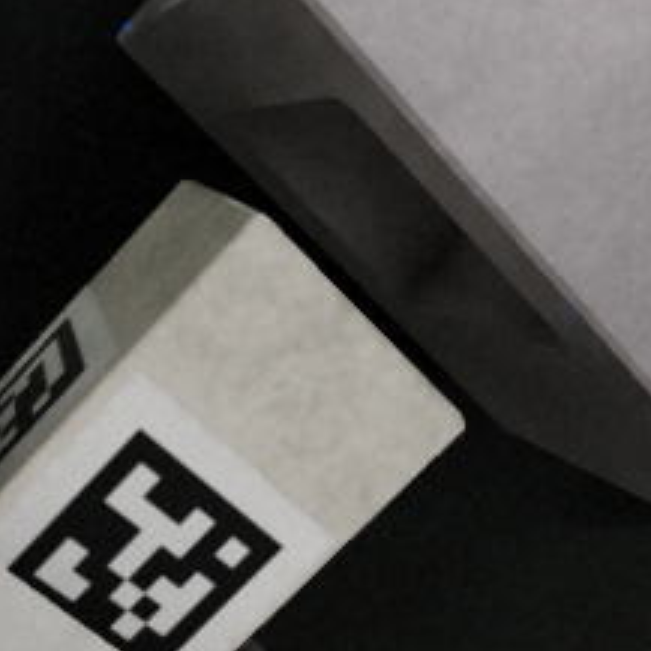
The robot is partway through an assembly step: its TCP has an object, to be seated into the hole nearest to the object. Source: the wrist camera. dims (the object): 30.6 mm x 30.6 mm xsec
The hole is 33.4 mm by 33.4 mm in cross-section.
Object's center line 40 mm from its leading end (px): (62, 551)
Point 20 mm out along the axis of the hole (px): (248, 368)
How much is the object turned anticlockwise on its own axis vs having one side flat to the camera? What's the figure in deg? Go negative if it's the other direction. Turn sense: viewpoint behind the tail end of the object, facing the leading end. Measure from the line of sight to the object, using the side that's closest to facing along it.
-24
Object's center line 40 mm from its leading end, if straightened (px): (69, 569)
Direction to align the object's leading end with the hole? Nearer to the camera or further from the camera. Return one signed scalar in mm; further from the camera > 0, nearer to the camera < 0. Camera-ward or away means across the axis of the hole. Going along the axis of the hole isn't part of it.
-0.5
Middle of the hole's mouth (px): (377, 221)
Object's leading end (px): (315, 287)
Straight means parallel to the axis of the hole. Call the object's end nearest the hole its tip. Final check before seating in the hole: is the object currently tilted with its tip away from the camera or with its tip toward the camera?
It is tilted with its tip 4° toward the camera.
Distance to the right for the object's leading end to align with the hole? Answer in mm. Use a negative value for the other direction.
0.3
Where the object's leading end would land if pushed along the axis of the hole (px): (374, 220)
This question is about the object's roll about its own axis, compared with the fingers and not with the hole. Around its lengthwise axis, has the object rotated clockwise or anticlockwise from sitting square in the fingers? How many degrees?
Clockwise, 1 degree
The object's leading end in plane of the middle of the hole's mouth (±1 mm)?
No
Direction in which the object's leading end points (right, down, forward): [0.68, -0.72, -0.16]
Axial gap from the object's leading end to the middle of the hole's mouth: 9.1 mm
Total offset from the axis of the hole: 0.6 mm
